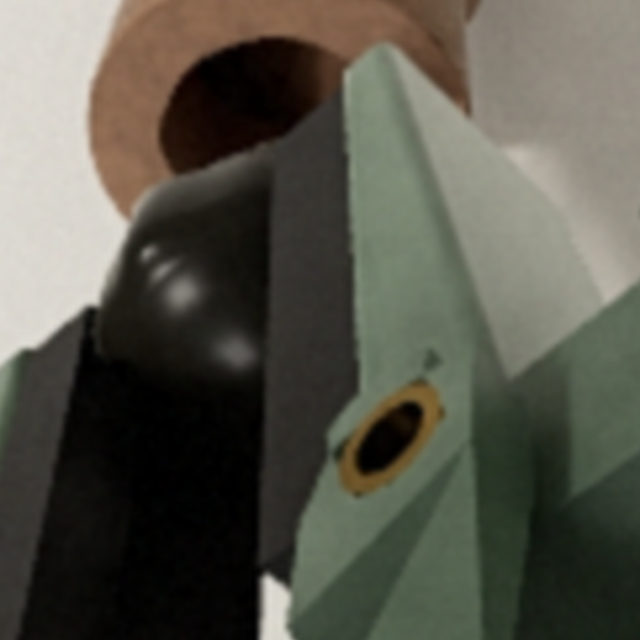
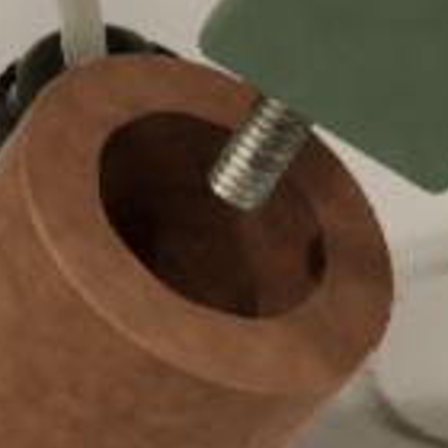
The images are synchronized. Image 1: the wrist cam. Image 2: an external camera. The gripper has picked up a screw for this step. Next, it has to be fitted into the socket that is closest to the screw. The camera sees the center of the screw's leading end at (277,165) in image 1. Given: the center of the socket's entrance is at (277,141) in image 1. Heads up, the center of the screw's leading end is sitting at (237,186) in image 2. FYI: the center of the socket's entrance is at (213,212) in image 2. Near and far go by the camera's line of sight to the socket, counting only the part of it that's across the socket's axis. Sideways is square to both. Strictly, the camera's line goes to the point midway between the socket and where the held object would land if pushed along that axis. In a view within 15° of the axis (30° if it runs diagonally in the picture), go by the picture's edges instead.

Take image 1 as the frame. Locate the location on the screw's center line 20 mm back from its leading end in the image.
(268,268)
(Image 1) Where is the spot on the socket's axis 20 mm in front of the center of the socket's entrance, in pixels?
(261,262)
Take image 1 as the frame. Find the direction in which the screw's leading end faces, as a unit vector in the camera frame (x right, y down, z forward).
[0.07, -0.34, 0.94]
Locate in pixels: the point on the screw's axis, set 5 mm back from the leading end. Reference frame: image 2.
(262,147)
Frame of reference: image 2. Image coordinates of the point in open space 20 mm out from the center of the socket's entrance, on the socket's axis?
(321,73)
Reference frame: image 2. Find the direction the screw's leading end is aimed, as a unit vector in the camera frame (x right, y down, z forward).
[-0.39, 0.72, 0.58]
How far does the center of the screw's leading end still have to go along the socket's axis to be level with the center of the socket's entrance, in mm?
4.1 mm
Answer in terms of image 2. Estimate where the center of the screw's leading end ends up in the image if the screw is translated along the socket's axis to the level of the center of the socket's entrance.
(216,213)
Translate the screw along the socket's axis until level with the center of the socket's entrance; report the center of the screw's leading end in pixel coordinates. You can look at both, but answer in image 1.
(280,143)
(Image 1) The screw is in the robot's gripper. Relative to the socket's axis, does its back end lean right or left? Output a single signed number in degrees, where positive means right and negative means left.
1
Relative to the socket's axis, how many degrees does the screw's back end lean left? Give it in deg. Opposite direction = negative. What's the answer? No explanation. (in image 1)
-1
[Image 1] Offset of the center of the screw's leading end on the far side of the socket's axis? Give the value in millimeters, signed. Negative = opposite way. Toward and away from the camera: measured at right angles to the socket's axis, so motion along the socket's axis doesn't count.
0.1
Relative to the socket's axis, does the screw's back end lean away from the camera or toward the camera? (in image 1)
toward
